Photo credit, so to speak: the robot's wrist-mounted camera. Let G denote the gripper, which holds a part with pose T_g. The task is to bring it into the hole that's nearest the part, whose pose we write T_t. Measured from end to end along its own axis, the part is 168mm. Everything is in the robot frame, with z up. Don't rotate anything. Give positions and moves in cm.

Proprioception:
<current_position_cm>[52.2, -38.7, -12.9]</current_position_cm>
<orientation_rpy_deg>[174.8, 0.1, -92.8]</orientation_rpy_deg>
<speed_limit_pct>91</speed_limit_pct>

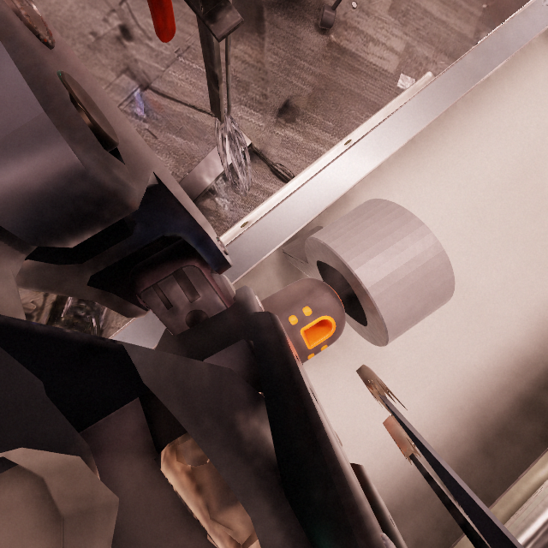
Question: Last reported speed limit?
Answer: 91%
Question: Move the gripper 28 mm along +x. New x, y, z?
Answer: [55.0, -38.7, -12.9]
